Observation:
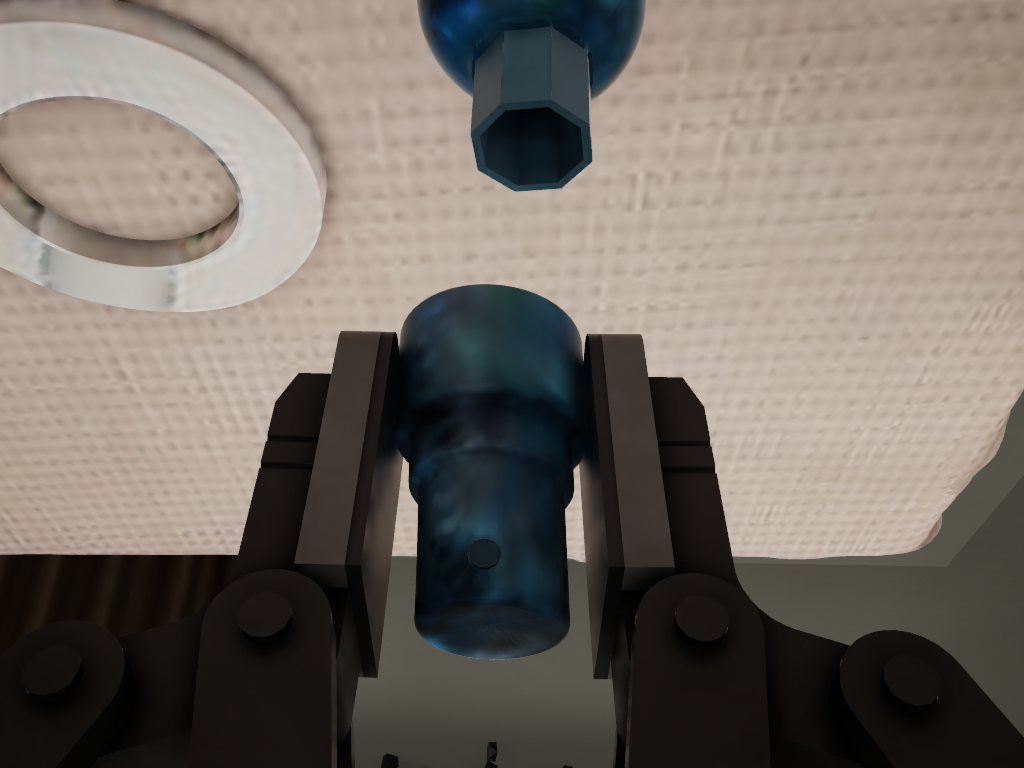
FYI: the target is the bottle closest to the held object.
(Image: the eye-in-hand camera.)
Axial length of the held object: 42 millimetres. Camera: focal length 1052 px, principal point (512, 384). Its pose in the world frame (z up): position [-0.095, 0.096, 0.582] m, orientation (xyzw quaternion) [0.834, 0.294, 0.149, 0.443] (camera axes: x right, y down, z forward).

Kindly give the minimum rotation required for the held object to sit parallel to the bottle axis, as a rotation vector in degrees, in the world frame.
[3, 2, 0]
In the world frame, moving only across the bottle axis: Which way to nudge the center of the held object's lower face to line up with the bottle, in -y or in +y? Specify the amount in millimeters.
+y, 5.6 mm
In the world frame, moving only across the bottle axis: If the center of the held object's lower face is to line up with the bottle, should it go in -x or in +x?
+x
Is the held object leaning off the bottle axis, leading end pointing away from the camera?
Yes
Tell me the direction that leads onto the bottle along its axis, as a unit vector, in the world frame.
[0.00, 0.00, -1.00]
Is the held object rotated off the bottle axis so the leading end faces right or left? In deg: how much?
0 degrees
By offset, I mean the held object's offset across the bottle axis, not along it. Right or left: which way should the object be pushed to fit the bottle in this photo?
It should be pushed to the right.
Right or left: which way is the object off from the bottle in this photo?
It's off to the left.
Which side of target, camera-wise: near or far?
Far.
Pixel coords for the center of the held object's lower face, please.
(491, 341)
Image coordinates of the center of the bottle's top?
(532, 148)
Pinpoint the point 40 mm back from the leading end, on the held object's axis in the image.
(483, 616)
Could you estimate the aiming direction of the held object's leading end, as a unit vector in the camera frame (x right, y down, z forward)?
[0.01, -0.79, 0.61]
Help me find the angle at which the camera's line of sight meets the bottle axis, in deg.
43 degrees
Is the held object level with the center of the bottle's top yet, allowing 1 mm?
No
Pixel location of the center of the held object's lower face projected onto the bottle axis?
(532, 328)
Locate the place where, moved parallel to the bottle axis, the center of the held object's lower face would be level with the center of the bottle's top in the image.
(496, 162)
